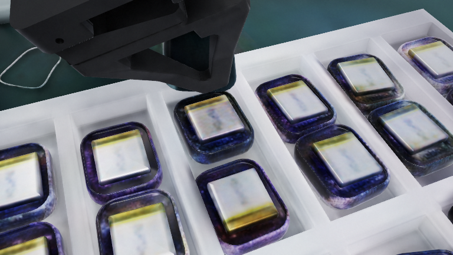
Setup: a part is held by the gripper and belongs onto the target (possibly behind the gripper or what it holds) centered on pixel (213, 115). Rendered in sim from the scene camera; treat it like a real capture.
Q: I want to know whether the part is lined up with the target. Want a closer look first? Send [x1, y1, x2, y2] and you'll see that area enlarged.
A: [130, 0, 290, 160]
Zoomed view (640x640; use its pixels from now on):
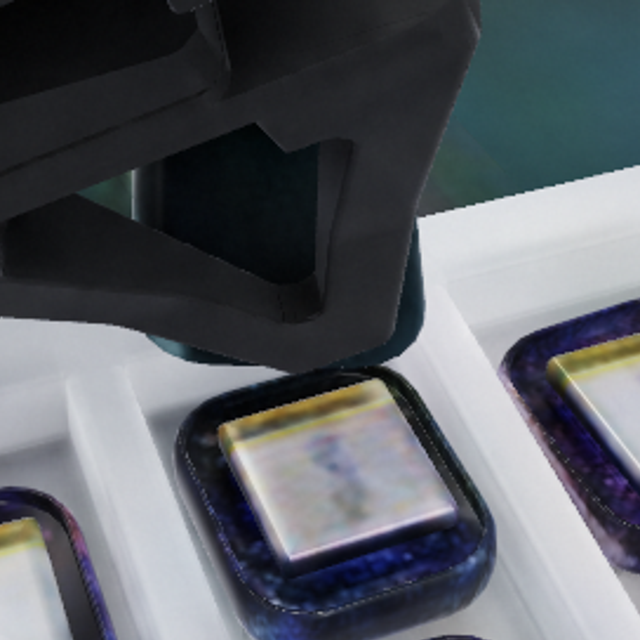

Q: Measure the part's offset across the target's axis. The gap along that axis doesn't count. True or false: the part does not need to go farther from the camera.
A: True

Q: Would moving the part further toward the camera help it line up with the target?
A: Yes

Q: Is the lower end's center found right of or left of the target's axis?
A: left

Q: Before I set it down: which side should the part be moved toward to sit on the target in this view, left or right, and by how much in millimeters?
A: Right, 6.8 millimeters

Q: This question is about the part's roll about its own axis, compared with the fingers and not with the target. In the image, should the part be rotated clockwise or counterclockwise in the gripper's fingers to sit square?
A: counterclockwise

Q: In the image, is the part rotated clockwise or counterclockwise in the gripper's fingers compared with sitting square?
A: clockwise

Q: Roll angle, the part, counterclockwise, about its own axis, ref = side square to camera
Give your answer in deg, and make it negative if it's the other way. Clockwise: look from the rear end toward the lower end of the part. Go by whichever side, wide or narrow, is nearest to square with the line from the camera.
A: 7

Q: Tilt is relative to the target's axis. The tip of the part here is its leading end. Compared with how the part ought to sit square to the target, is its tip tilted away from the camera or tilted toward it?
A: Away from the camera

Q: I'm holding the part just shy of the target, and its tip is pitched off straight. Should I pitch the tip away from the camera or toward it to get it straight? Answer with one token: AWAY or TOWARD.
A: TOWARD

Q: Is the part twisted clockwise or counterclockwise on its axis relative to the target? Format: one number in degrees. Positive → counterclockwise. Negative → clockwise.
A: -18

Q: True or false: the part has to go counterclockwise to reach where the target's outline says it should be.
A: True.

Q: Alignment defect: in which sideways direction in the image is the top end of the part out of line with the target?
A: Right
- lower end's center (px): [277, 226]
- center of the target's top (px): [335, 461]
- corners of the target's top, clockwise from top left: [214, 420], [381, 372], [462, 504], [283, 561]
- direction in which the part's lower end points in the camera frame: [-0.12, 0.50, 0.86]
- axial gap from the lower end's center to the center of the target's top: 32.2 mm
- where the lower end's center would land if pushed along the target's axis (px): [286, 398]
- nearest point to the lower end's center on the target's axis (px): [331, 290]
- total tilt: 14°
